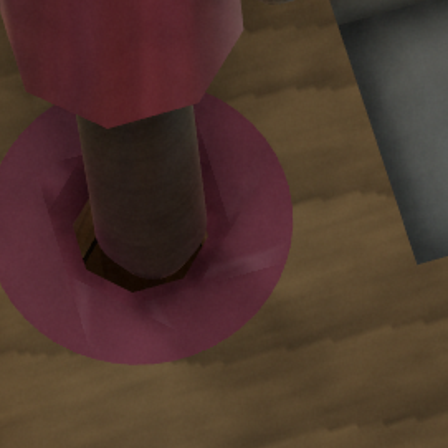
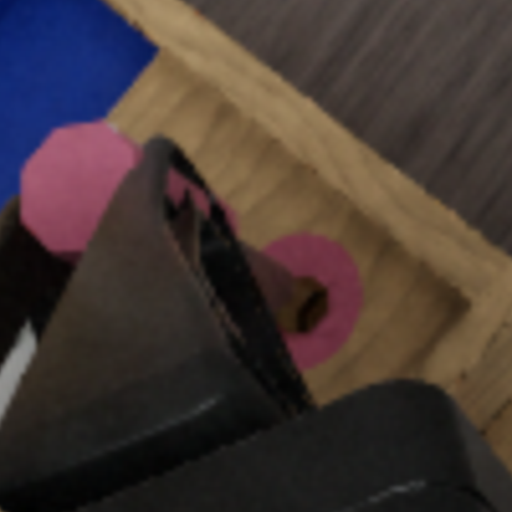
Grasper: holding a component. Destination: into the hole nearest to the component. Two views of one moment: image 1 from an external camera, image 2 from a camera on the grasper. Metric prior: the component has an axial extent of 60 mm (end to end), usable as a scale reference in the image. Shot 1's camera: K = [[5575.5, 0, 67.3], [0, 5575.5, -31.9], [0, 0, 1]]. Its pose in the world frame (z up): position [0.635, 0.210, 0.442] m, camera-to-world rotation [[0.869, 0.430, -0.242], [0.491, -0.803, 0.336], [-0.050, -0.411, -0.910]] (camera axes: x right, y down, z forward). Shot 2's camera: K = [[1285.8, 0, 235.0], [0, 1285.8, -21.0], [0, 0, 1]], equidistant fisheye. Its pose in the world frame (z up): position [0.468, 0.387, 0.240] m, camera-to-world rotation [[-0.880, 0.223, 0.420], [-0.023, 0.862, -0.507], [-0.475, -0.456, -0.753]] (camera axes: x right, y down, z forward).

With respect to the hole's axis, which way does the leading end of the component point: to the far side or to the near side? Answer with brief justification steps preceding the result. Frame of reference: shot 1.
Leading end at (154, 248)
30 mm back along its center line: (124, 39)
If it were straight, that would be at (138, 83)
The difference has a component of 46.5 px to the far side
At about 13.8 px/mm, that's 46.5 / 13.8 = 3.4 mm
Its tail end leans asin(3.4 / 30) = 7° that way, so its leading end points to the near side
Answer: near side

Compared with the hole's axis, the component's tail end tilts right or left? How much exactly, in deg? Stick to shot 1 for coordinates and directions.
left, 1°

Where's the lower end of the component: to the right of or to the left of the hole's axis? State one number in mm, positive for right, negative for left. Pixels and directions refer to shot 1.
0.9

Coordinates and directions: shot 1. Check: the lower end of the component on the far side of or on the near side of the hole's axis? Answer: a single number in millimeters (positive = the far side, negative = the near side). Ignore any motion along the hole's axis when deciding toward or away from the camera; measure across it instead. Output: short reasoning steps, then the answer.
Shot 1: leading end at (154, 248), hole at (139, 220)
Shot 2: leading end at (278, 290), hole at (295, 301)
Let g be the gap along the axis, d the offset away from shot 1's camera, and s the offset to the right in shot 1
s ≈ 0.9 mm
In shot 1 it looks -2.1 mm out along the axis: 0.37 g + 0.93 d = -2.1
In shot 2 it looks 3.0 mm out along the axis: 0.5 g - 0.8 d + 0.33 s = 3.0
Solving: g = 1.1 mm, d = -2.7 mm
Answer: -2.7

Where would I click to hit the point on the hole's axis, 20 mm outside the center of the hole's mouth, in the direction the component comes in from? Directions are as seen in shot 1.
(128, 112)

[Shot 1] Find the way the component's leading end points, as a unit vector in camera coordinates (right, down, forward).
[0.08, 0.51, 0.86]

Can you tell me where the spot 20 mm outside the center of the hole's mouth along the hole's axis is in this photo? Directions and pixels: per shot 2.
(231, 265)

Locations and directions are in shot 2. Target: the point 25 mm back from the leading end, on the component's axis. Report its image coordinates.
(209, 255)

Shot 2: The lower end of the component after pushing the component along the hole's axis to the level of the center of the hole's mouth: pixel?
(282, 292)

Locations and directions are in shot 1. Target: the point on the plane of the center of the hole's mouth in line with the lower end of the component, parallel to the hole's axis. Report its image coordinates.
(154, 254)

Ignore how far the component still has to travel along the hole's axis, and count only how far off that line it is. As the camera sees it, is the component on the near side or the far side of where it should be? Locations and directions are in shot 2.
the far side

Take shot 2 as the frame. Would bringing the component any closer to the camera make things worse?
No
